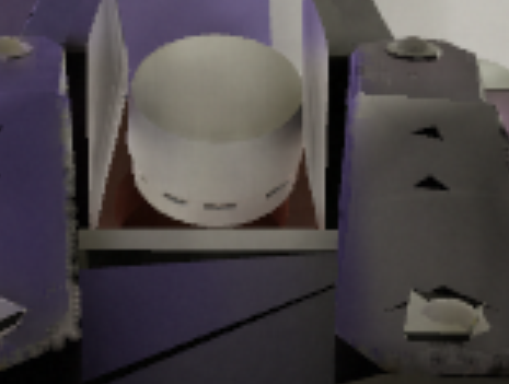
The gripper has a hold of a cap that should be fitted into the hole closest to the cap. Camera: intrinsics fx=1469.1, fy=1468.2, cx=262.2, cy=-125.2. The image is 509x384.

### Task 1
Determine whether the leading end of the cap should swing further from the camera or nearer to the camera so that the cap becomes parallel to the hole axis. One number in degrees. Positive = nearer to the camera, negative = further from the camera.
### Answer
-1
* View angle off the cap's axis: 48°
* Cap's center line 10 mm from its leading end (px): (217, 107)
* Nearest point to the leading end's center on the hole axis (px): (202, 150)
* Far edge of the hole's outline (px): (203, 142)

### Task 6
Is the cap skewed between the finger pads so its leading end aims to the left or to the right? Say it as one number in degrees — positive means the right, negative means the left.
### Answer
-1

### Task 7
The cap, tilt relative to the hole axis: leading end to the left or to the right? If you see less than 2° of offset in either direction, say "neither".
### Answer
neither

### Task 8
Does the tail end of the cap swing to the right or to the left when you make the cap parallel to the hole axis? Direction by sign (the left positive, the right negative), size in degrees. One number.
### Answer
0
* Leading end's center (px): (215, 169)

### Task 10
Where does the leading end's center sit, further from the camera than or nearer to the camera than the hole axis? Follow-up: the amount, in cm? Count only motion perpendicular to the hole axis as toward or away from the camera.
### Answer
0.34 cm nearer

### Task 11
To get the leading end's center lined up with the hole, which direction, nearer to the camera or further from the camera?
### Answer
Further
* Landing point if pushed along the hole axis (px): (213, 221)
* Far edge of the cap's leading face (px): (216, 115)
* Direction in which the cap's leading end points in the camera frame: [-0.04, 0.86, 0.51]
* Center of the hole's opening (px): (201, 202)

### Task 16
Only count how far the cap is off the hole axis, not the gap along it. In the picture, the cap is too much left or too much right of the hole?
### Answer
Too much right

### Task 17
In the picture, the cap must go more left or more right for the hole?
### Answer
More left
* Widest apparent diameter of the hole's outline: 175 px
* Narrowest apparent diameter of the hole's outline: 125 px
